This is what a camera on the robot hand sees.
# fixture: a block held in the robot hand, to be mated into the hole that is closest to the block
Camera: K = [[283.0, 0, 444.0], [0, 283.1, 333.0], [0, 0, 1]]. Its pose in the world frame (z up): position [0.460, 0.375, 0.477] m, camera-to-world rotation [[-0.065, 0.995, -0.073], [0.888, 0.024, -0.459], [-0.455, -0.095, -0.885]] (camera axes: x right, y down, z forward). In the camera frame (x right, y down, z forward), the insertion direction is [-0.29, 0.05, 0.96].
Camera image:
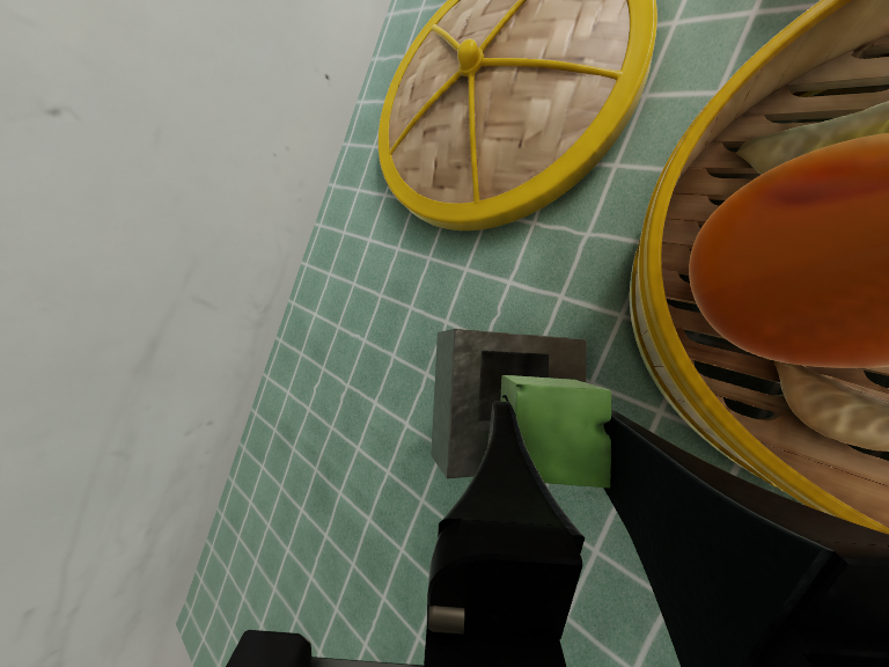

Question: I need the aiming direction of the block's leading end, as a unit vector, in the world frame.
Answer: [-0.03, -0.45, -0.89]
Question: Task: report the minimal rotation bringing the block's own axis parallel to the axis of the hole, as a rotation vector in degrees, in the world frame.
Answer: [-17, -1, 1]
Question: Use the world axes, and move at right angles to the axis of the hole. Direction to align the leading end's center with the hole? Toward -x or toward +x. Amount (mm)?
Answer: 9.4 mm -x
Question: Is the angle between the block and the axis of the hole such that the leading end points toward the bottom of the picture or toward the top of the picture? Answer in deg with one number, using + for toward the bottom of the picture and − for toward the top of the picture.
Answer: -6
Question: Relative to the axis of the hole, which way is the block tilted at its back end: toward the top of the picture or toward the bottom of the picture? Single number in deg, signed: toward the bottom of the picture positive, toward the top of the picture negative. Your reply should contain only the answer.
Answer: 6
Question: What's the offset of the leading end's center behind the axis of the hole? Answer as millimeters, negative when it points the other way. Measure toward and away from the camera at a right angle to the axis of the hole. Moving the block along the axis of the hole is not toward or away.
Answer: 8.8
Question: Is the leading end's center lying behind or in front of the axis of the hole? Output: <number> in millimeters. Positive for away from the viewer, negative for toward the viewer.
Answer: 8.8
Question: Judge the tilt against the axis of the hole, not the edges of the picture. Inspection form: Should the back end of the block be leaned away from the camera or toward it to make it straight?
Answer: The back end should be leaned 17° away from the camera.
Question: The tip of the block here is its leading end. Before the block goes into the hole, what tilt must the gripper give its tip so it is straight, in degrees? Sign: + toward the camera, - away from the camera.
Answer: +17°
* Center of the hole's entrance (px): [515, 391]
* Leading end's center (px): [536, 414]
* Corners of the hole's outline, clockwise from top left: [481, 350], [549, 354], [547, 429], [477, 431]
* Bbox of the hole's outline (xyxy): [477, 350, 549, 431]
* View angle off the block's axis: 21°
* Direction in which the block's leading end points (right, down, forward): [0.01, 0.05, 1.00]
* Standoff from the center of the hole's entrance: 8.2 mm
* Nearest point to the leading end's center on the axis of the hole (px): [525, 393]
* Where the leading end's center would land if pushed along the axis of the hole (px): [526, 410]
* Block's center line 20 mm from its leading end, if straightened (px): [567, 425]
